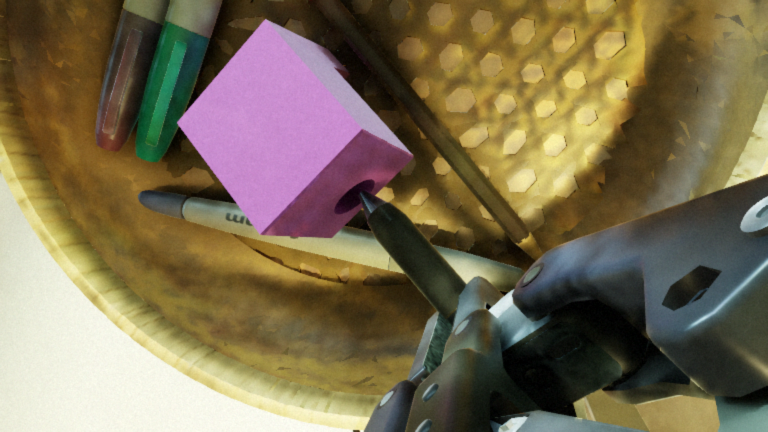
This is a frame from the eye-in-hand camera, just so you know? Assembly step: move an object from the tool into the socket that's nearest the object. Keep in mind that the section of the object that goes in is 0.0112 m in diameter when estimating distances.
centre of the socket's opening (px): (354, 197)
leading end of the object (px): (361, 192)
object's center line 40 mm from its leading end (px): (450, 296)
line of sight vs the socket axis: 70 deg
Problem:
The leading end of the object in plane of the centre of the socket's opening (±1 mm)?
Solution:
yes
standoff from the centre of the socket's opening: 0.0003 m
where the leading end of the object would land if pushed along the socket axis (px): (360, 191)
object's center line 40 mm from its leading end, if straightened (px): (449, 297)
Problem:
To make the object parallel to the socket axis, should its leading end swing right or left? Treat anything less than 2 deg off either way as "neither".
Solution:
neither
